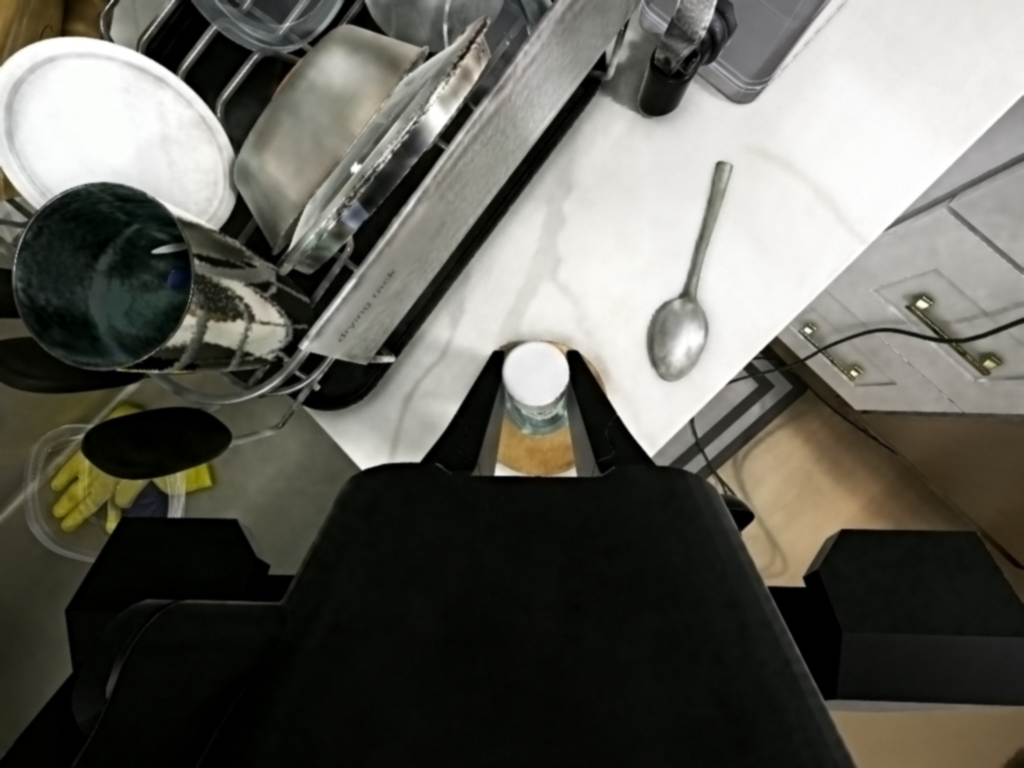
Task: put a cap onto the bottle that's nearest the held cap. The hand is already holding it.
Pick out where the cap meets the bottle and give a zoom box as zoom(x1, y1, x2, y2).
zoom(490, 310, 610, 430)
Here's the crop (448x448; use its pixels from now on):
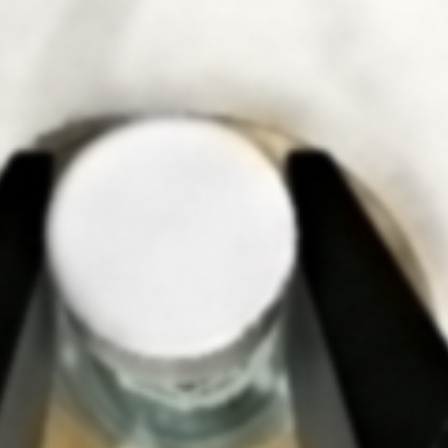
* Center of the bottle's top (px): [183, 322]
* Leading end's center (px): [172, 273]
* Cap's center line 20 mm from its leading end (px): [169, 236]
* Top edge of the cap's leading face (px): [172, 163]

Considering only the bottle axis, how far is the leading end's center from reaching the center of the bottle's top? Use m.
Unclear from nearly end-on: probably 0.000 to 0.006 m. A side view would settle it.
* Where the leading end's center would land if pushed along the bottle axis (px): [172, 274]

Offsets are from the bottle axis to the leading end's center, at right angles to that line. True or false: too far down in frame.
False

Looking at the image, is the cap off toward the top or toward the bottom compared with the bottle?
It's off toward the top of the image.

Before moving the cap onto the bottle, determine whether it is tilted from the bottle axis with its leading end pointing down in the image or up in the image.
Down
